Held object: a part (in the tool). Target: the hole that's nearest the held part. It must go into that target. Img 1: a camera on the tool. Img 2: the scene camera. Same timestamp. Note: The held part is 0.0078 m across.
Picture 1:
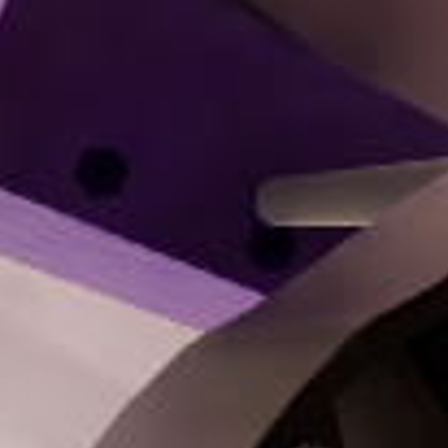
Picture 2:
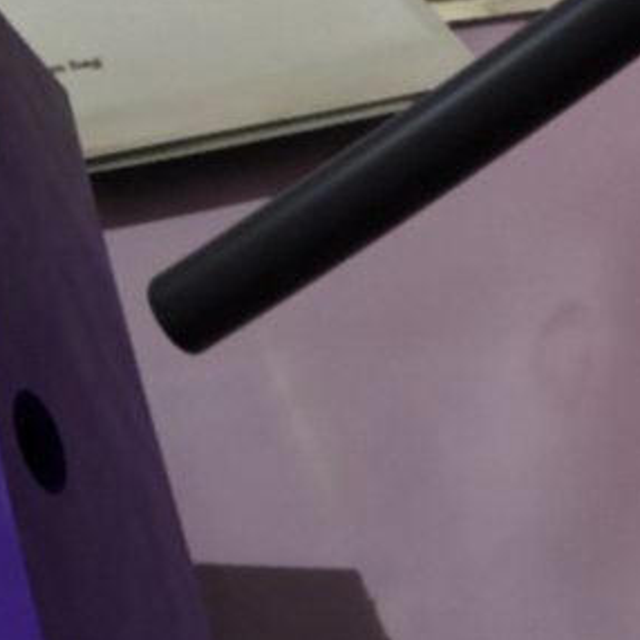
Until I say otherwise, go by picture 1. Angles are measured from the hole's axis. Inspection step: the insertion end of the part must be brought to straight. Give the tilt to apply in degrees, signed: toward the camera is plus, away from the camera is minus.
12°

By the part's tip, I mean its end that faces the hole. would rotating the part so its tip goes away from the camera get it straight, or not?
no

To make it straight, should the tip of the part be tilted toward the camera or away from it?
The tip should be tilted 12° toward the camera.

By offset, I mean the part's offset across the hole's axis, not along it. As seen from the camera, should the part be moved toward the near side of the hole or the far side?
far

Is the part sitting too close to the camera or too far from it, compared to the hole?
Too close

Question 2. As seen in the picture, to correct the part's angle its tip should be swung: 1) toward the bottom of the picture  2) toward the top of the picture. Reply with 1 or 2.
1

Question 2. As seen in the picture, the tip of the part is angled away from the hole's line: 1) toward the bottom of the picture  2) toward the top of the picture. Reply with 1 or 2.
2

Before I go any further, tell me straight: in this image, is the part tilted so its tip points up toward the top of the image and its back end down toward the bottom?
Yes

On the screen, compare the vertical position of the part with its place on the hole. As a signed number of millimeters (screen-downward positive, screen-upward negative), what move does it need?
+7 mm
